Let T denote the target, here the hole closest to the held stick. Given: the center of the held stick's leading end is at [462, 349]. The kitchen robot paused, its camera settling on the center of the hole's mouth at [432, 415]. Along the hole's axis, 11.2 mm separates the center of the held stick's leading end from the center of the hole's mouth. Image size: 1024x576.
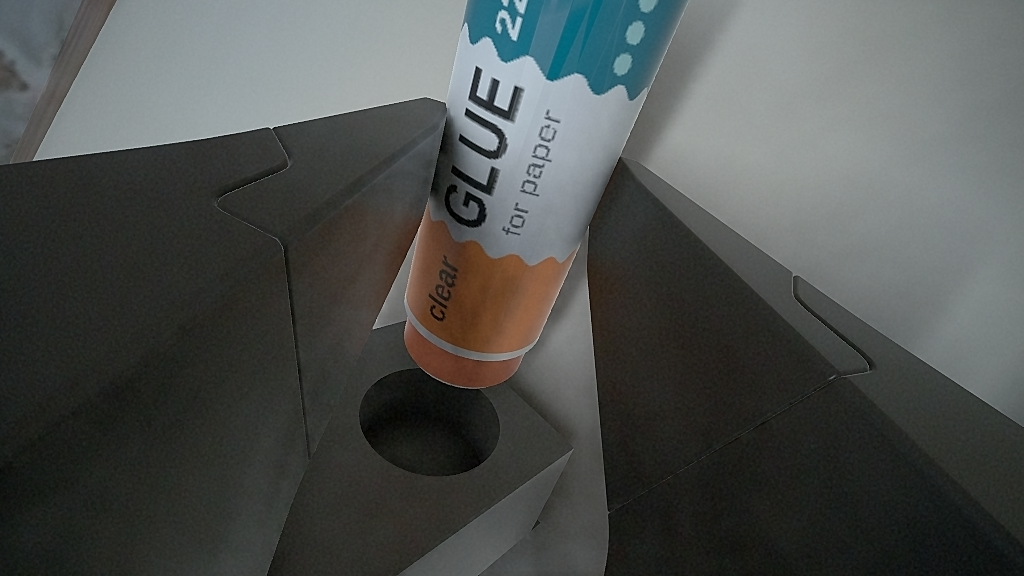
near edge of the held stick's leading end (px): [450, 388]
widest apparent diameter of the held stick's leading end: 109 px
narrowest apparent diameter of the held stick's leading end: 75 px
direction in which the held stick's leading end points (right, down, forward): [-0.29, 0.77, 0.56]
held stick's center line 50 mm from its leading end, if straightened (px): [533, 118]
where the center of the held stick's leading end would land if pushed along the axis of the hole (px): [450, 386]
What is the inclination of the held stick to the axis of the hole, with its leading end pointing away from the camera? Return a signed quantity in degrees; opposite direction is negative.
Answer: 6
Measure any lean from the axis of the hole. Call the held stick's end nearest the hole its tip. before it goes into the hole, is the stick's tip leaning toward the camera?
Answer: no
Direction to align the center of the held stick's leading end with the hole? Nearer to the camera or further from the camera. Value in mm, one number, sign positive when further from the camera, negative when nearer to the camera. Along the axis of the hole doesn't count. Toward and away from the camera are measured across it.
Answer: -10
